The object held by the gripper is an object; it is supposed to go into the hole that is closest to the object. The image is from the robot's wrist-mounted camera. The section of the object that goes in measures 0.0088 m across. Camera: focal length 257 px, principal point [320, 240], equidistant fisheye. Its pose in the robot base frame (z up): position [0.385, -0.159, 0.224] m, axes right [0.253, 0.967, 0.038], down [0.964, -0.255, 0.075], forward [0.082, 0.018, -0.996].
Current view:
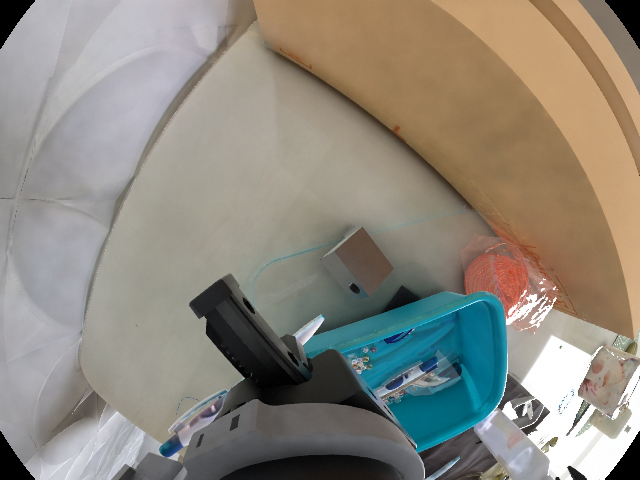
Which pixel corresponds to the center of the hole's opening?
[354, 288]
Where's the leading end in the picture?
[323, 316]
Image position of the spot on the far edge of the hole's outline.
[351, 290]
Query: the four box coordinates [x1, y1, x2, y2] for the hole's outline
[348, 282, 359, 293]
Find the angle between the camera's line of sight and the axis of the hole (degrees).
60°
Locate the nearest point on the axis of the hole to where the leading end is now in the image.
[326, 316]
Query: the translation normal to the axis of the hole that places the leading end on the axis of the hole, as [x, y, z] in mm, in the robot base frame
[-0.3, 1.9, 3.1]
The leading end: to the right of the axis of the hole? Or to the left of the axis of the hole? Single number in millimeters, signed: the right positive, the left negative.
-1.6
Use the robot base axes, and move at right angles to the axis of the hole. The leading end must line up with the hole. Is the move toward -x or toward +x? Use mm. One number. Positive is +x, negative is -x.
-0.3
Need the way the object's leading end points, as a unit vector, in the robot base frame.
[-0.31, 0.80, -0.51]
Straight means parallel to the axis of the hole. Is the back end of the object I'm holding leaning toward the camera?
No.
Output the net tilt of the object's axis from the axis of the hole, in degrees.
2°
